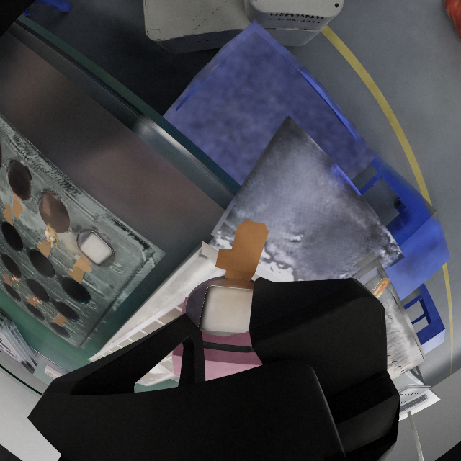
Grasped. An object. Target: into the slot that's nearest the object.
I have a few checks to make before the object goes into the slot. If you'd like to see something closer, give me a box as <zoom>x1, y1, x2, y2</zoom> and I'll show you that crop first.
<zoom>100, 190, 340, 430</zoom>
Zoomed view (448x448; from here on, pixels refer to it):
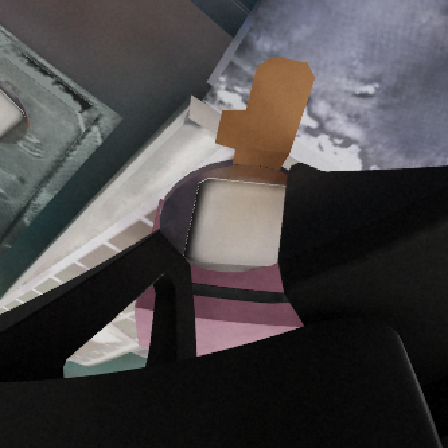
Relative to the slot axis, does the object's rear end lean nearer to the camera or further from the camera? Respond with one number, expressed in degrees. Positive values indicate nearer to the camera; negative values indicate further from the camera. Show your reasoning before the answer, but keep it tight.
If it were straight, the object would be seen about 32° from end-on
It's seen about 37° from end-on
Its rear end leans 37 - 32 = 5° further from the camera, so its leading end points nearer to the camera
Answer: -5
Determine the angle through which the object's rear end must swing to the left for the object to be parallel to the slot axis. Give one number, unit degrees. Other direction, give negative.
1
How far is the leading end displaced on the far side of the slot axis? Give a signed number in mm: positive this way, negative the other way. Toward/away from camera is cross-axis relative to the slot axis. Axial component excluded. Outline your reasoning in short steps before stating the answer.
Leading end at (225, 269), slot at (224, 292)
Gap along the axis ≈ 26.8 mm
Pushed straight in, it lands at (216, 307)
Its miss has a component of 16.4 px nearer to the camera
Scale that way ≈ 2.41 px/mm
Offset = 16.4 / 2.41 = 6.8 mm
Answer: -6.8
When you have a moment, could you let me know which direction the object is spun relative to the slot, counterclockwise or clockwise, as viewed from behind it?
Counterclockwise
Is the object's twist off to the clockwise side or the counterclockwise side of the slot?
counterclockwise
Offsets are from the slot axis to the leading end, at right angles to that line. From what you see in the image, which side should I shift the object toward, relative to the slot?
The right
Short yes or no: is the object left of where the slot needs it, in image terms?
Yes
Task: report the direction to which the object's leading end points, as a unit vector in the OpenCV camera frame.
[-0.19, 0.87, 0.45]
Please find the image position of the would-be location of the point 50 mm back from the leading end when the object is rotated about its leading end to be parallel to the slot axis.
(254, 147)
